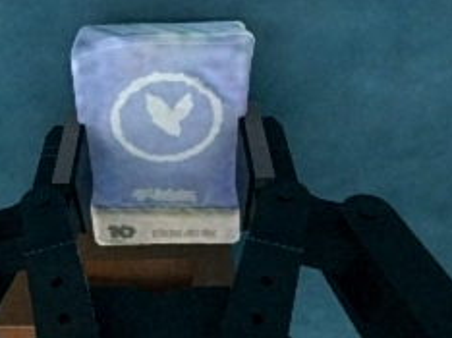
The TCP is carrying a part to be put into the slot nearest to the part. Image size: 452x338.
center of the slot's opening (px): (123, 283)
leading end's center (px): (164, 229)
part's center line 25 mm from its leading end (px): (162, 174)
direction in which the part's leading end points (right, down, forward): [0.07, 0.83, 0.55]
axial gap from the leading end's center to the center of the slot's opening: 29 mm
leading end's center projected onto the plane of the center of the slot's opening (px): (167, 277)
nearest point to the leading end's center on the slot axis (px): (116, 236)
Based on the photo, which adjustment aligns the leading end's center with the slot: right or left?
left
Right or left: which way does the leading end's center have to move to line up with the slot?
left
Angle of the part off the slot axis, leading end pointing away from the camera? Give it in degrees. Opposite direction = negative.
-7
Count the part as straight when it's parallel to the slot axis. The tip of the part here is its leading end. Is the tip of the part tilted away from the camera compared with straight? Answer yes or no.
no
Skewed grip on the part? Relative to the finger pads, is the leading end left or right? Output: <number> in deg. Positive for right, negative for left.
0
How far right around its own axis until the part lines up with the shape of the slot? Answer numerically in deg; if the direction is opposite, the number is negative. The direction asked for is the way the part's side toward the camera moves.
0
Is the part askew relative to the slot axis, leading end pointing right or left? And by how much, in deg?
2 deg left
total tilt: 8 deg
